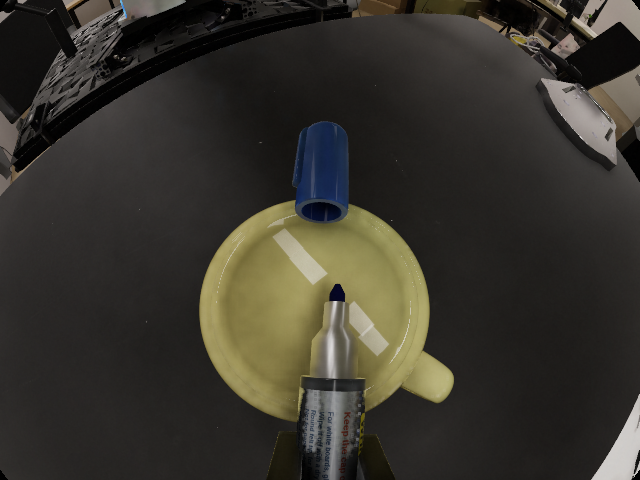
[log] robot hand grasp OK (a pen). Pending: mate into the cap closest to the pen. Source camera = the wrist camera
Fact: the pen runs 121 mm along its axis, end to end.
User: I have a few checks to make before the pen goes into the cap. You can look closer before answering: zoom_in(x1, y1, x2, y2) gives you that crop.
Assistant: zoom_in(210, 190, 450, 430)
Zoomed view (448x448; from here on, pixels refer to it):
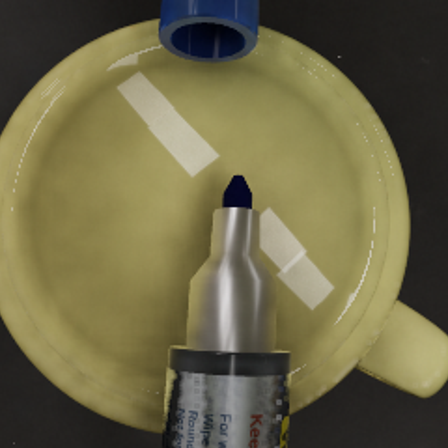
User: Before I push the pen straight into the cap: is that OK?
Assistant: No. Swing the pen's back end 5° away from the camera, pivoting on its leading end. Move the pen 6.1 mm left. Then guide it straight in.
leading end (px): (238, 174)
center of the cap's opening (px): (208, 41)
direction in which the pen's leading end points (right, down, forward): [0.06, -0.89, 0.45]
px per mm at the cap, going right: 5.7
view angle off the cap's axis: 62°
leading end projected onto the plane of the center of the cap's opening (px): (242, 43)
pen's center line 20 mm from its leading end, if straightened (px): (233, 301)
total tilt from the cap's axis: 5°
